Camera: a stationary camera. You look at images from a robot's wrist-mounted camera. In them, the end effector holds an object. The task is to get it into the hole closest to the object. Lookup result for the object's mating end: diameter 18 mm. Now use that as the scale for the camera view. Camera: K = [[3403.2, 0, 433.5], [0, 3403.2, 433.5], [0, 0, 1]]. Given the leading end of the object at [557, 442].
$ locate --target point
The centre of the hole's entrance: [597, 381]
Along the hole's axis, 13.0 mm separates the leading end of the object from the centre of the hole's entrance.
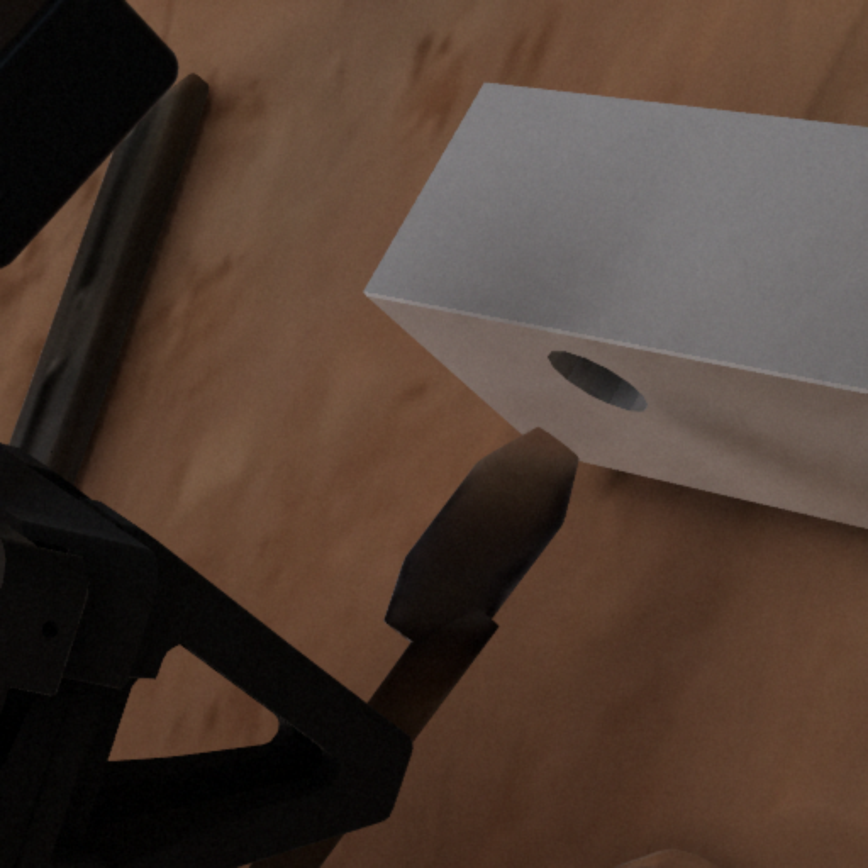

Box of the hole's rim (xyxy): [548, 351, 647, 411]
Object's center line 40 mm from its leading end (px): [415, 635]
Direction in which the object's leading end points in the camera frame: [0.59, -0.80, 0.09]
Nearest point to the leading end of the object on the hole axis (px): [561, 446]
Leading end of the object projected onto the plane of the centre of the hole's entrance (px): [594, 377]
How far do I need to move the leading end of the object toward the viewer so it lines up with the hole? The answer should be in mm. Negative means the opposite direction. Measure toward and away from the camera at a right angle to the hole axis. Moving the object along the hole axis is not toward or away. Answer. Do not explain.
-1
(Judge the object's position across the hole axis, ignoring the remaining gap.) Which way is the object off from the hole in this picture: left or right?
left
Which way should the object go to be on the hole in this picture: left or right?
right
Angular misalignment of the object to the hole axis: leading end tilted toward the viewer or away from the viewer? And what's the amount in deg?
Toward, 8°
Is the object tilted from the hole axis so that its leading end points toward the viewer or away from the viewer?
Toward
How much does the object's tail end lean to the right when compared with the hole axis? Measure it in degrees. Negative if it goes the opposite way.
-7
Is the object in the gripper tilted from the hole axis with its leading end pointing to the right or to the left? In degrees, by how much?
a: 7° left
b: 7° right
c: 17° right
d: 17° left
b
